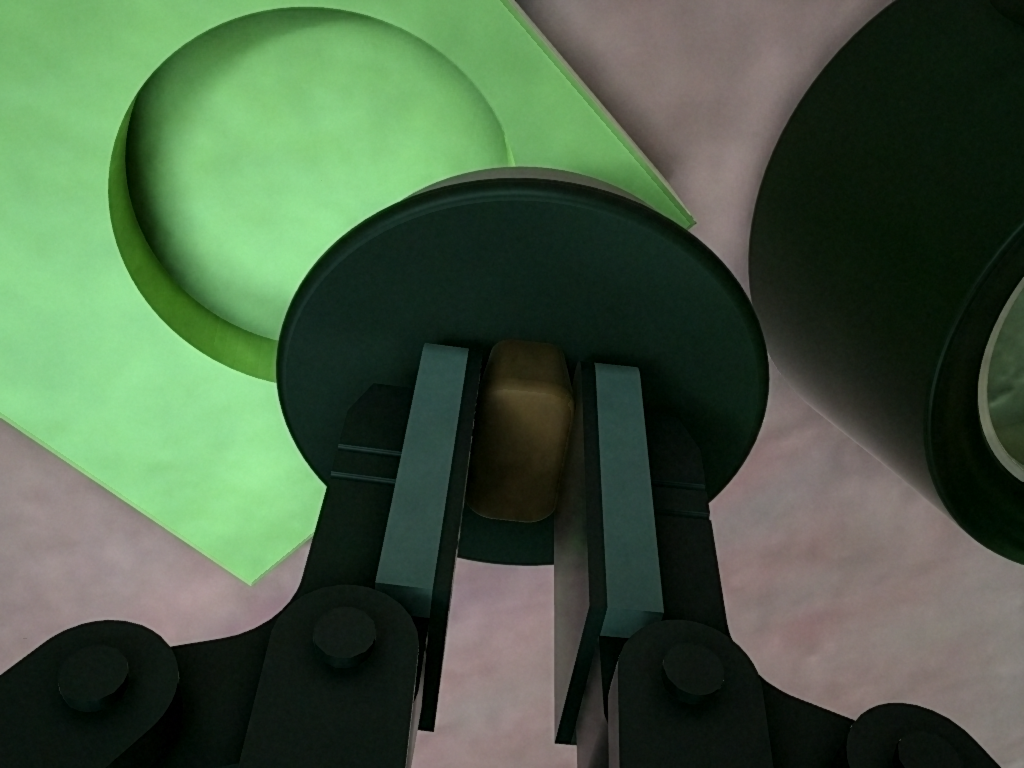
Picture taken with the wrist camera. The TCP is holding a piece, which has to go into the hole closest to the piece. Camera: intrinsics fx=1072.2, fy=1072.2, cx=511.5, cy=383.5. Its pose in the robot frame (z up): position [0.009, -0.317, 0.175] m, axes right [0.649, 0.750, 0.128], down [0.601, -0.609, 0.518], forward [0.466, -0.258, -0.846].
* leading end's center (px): x=523, y=337
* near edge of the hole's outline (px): x=285, y=7
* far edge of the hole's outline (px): x=348, y=386
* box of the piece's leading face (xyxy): [330, 163, 718, 476]
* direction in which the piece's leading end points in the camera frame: [0.04, -0.63, 0.77]
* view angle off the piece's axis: 37 degrees
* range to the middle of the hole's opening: 16.9 cm
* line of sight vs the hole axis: 22 degrees
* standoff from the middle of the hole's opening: 32.7 mm
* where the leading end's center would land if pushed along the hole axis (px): x=495, y=238

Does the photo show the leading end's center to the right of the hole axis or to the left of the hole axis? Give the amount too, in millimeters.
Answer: right, 26.6 mm

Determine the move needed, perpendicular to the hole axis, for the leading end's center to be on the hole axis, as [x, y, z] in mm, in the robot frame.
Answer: [-21.7, -17.0, 0.0]

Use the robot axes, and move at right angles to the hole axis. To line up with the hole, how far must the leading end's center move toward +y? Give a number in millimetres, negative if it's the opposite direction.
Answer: -17.0

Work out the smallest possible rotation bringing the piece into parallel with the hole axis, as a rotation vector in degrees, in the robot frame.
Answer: [-12, 0, 0]

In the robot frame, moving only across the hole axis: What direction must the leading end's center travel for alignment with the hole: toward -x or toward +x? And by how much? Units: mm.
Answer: -x, 21.7 mm

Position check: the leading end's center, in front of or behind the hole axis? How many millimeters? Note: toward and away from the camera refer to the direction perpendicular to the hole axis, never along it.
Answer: behind, 7.0 mm

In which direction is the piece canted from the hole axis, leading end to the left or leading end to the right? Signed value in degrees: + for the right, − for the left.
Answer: +10

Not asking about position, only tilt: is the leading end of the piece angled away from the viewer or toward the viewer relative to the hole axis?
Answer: toward

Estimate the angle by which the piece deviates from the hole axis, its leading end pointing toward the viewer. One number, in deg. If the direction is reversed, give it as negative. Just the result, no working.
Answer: +7
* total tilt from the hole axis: 12 degrees
